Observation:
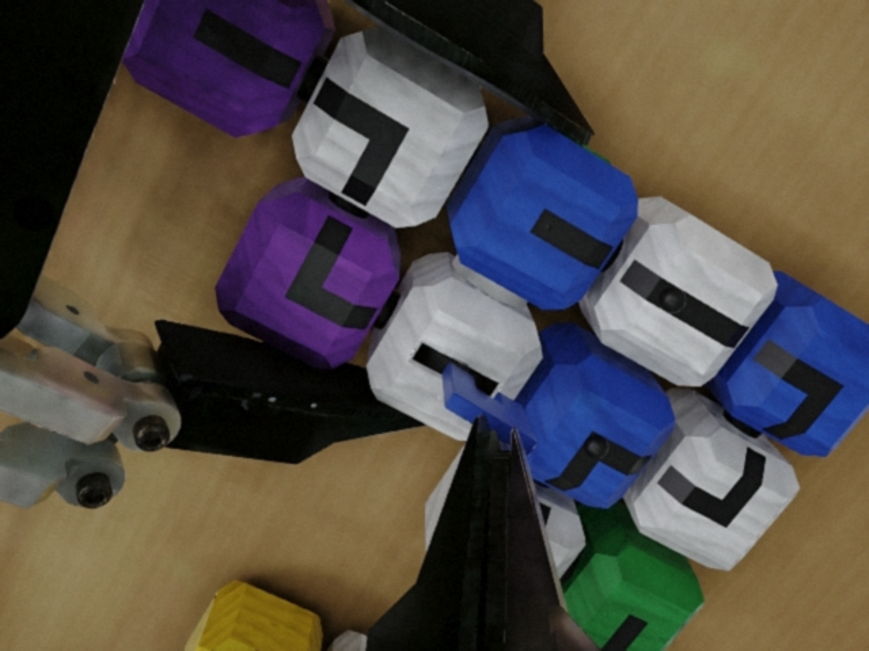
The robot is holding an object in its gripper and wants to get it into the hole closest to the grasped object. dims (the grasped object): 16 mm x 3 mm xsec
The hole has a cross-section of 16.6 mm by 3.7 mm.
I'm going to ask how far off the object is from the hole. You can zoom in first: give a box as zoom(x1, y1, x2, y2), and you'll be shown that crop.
zoom(380, 270, 600, 490)
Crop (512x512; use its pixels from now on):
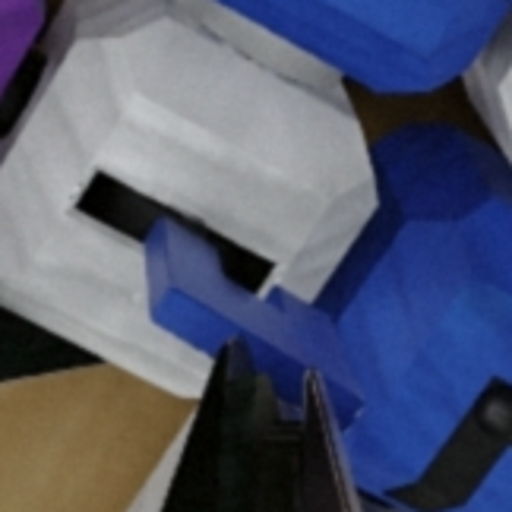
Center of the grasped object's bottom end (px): (234, 271)
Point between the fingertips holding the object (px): (278, 340)
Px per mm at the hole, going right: 12.4
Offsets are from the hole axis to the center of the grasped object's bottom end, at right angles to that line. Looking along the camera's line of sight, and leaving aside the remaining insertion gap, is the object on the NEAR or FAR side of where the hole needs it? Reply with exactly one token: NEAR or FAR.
FAR
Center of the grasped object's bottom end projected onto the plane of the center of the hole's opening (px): (232, 265)
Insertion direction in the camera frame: [-0.03, -0.34, 0.94]
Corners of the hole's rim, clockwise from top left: (97, 171), (276, 266), (251, 303), (73, 210)
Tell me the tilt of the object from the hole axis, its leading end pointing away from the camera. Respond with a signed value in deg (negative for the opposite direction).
8
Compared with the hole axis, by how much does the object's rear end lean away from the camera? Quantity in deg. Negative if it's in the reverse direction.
-8
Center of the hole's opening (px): (175, 238)
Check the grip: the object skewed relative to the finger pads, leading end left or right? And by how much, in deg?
Left, 15°
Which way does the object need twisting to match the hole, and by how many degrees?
Counterclockwise, 2°
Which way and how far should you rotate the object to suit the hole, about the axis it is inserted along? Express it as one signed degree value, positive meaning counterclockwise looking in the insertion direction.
+2°
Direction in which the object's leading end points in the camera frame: [-0.01, -0.20, 0.98]
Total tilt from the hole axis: 8°
